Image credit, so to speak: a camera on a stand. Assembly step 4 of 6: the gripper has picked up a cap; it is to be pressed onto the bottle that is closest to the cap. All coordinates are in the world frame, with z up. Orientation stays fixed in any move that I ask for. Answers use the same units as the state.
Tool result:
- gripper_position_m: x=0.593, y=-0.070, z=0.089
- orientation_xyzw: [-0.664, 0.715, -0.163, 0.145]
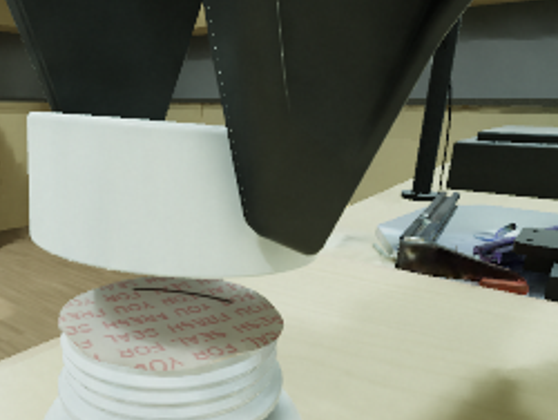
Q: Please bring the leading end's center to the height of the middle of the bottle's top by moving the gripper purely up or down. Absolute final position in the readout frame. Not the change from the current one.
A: x=0.593, y=-0.070, z=0.076
